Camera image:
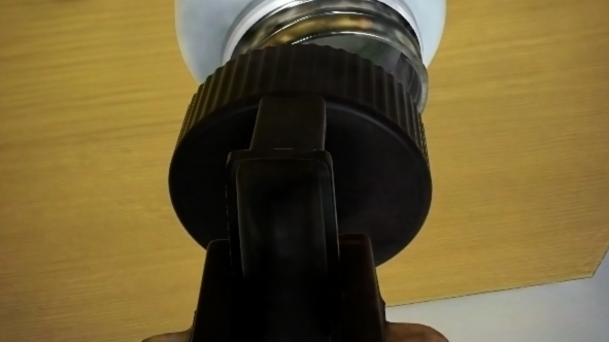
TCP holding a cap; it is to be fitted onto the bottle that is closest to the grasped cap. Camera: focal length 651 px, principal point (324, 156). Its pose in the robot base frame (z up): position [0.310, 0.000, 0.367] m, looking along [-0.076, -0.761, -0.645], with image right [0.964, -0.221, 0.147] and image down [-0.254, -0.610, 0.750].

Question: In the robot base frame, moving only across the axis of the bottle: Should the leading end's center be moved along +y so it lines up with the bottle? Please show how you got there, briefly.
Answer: Move right ≈ 10.3 mm, along [1.00, -0.10, 0.00]
Move to the far side ≈ 2.1 mm, along [-0.10, -1.00, 0.00]
y: 10.3 × -0.1 + 2.1 × -1.0 = -3.1 mm
Answer: No
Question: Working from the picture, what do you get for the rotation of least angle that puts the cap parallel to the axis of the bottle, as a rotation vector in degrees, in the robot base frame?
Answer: [10, 8, 0]
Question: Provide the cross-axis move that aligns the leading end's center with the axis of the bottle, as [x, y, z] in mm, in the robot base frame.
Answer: [10.1, -3.1, 0.0]
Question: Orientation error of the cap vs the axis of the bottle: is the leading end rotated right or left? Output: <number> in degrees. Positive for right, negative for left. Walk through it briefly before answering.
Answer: Leading end at (304, 144)
50 mm back along its center line: (293, 287)
If it were straight, that would be at (331, 302)
The difference has a component of 32.5 px left
At about 4.34 px/mm, that's 32.5 / 4.34 = 7.5 mm
Its tail end leans asin(7.5 / 50) = 9° that way, so its leading end points right
Answer: 9
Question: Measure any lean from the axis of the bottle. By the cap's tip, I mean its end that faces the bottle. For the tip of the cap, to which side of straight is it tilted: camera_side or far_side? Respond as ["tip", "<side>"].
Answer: ["tip", "far_side"]
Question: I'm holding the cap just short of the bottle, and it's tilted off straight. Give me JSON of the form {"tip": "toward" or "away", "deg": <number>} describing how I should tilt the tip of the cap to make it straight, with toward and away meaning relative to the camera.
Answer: {"tip": "toward", "deg": 9}
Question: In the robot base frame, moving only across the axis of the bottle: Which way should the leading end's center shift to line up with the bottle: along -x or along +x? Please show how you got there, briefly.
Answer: Move right ≈ 10.3 mm, along [1.00, -0.10, 0.00]
Move to the far side ≈ 2.1 mm, along [-0.10, -1.00, 0.00]
x: 10.3 × 1.0 + 2.1 × -0.1 = 10.1 mm
Answer: +x
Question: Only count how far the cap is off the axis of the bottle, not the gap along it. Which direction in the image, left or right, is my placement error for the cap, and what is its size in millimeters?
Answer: Left, 10.3 mm
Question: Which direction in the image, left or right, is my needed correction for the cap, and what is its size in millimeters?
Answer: Right, 10.3 mm
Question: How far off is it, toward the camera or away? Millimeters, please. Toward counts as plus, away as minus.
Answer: +2.1 mm
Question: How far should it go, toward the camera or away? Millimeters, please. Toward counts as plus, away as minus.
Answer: -2.1 mm
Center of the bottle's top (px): (333, 108)
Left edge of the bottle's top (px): (236, 127)
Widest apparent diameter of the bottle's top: 196 px
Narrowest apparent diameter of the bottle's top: 137 px
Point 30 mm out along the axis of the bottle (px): (350, 186)
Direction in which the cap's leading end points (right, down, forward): [0.02, -0.66, 0.75]
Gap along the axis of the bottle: 13.7 mm
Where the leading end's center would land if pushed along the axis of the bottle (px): (298, 110)
